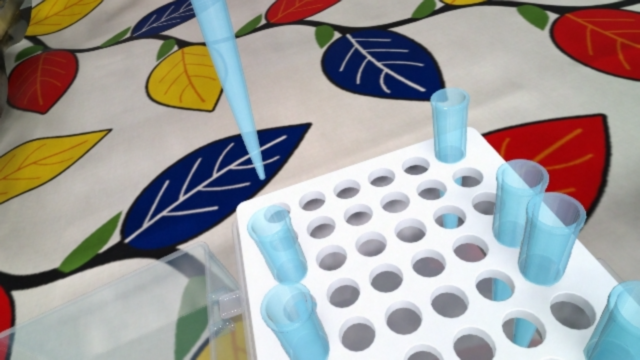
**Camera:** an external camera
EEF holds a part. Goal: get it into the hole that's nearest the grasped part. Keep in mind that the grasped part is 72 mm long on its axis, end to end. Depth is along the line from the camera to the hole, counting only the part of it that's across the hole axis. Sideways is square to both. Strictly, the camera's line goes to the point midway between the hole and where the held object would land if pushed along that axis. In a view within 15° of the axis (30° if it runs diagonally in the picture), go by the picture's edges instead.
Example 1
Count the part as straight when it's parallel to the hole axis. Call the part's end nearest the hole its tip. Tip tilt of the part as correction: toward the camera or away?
As correction, the tip should be tilted 8° away from the camera.
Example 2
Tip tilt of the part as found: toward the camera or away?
As found, the tip is tilted 8° toward the camera.
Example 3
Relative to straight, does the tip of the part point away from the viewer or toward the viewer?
toward
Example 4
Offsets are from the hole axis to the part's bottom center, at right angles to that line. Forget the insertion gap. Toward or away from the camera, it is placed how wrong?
Too far away from the camera
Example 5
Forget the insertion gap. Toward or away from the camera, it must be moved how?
Toward the camera
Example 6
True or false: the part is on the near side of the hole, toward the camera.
False
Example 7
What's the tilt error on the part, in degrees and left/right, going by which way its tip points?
5° left
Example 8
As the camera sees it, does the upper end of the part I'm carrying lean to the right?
Yes
